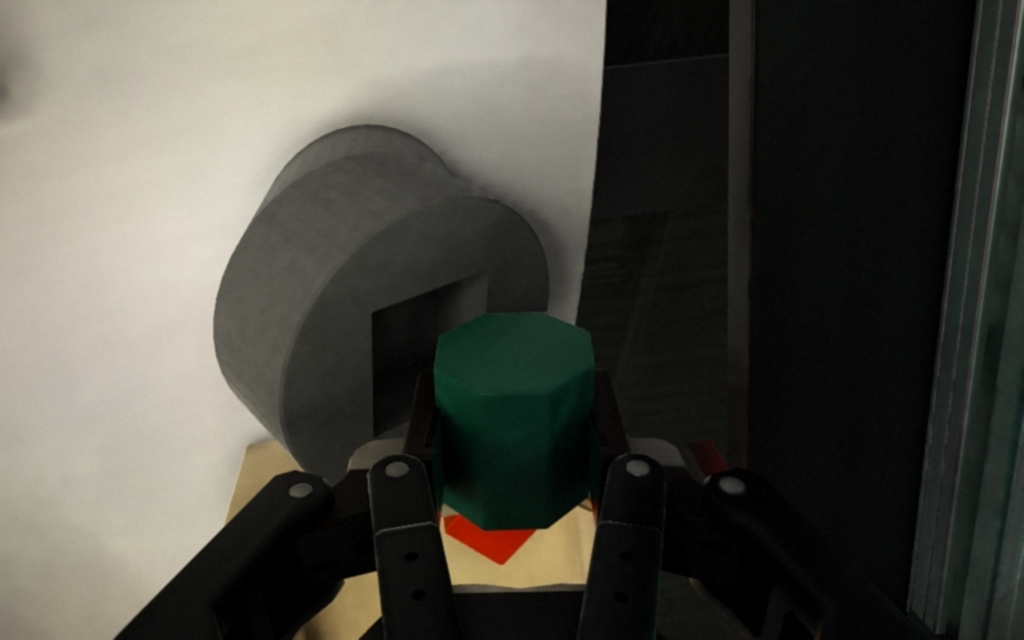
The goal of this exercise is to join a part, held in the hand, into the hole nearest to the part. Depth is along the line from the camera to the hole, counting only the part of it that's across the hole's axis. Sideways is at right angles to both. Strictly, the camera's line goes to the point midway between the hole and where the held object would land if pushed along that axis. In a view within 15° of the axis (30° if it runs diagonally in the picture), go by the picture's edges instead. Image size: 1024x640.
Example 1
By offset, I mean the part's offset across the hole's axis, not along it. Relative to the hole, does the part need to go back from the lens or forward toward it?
Back from the lens, 3.5 mm.

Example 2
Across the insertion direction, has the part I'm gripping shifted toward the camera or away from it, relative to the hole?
It has shifted toward the camera.

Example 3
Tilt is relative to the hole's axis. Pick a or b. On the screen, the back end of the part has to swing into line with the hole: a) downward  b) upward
a

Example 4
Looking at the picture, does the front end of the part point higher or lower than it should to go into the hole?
lower
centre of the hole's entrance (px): (431, 353)
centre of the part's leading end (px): (464, 389)
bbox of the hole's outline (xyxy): [370, 269, 488, 437]
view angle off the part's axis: 51°
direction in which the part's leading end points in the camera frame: [-0.71, -0.32, 0.62]
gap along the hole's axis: 19.7 mm
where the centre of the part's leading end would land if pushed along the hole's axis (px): (419, 354)
